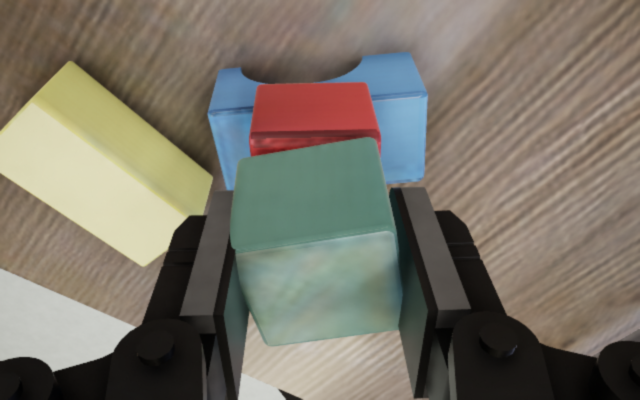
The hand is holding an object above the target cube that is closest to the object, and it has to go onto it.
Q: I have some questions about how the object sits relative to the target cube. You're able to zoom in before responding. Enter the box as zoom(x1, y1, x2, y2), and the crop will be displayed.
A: zoom(130, 90, 430, 390)
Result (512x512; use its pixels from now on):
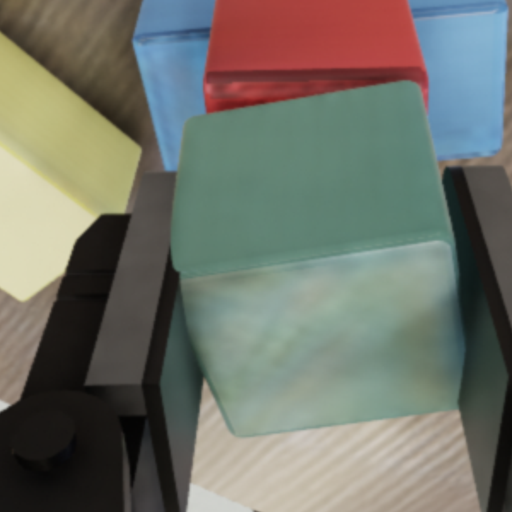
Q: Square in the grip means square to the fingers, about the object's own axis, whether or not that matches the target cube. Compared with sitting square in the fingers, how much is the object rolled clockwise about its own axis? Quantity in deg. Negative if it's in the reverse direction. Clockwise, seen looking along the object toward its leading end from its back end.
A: -10
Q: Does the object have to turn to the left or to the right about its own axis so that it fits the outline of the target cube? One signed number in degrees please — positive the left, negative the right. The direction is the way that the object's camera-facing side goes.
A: -10
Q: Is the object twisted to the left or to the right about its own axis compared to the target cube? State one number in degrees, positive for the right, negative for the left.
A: -10
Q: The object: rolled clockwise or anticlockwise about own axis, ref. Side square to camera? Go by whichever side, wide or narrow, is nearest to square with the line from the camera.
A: Anticlockwise
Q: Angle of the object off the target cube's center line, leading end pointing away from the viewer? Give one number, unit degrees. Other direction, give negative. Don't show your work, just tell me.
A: -4
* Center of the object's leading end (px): [320, 182]
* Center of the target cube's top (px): [319, 175]
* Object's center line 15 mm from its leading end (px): [323, 261]
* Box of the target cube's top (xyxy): [201, 81, 434, 257]
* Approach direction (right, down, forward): [-0.02, -0.59, 0.81]
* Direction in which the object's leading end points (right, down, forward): [-0.03, -0.64, 0.77]
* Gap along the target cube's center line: 1.3 mm
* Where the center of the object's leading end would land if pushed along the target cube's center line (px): [320, 177]
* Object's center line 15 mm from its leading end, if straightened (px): [323, 255]
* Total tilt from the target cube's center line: 4°
